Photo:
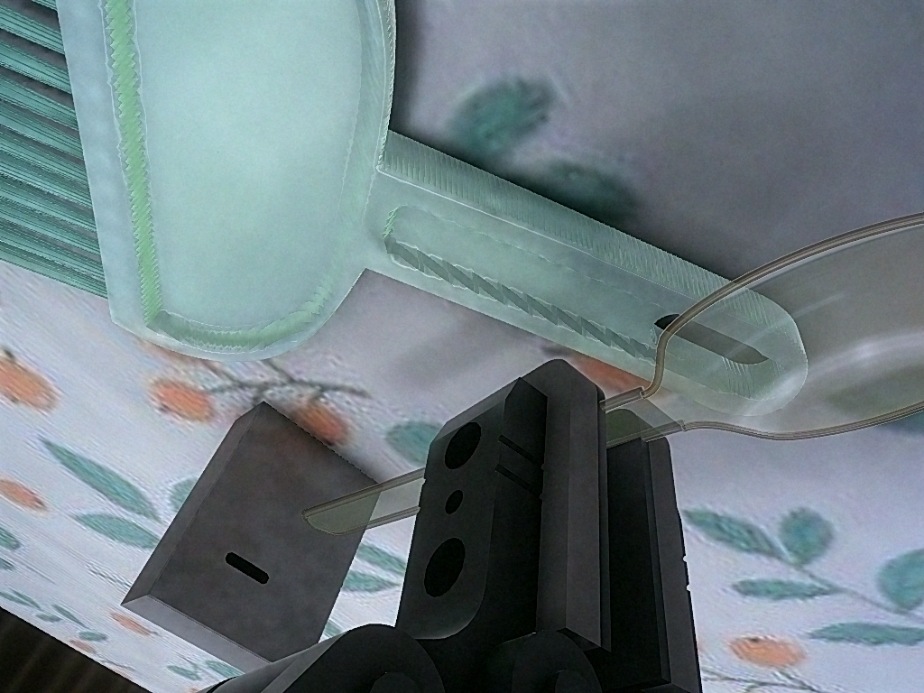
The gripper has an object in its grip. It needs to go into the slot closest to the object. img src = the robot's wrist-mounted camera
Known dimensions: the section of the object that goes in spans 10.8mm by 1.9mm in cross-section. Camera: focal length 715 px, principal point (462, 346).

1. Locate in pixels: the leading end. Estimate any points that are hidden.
(314, 526)

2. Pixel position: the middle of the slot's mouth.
(247, 568)

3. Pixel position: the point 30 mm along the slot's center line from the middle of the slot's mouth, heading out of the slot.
(312, 544)

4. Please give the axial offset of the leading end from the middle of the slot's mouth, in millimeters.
30.3 mm

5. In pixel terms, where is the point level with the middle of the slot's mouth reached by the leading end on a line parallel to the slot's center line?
(249, 551)

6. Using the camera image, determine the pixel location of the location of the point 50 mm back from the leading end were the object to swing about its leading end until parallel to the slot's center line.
(472, 464)

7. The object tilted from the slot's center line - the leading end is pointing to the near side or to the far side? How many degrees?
Far side, 0.3°

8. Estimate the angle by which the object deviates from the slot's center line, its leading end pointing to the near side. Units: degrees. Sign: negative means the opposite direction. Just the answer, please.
-0.3

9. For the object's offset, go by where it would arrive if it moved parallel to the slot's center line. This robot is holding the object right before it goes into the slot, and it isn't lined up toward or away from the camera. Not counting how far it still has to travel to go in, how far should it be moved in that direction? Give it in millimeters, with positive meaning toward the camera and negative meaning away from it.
+1.6 mm

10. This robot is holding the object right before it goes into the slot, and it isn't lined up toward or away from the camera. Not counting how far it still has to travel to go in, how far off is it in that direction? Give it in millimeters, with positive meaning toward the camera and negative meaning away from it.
-1.6 mm

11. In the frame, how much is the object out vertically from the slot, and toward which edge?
3.4 mm, toward the top edge

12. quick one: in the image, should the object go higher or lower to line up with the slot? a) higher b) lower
b

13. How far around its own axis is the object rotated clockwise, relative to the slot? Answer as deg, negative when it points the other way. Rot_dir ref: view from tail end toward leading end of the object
-6.3

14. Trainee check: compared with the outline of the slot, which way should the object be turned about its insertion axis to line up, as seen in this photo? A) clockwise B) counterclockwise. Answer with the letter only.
A

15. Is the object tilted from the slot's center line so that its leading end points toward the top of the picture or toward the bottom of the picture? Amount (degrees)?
Up, 0.9°

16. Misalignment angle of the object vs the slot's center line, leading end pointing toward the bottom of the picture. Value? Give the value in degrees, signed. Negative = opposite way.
-0.9
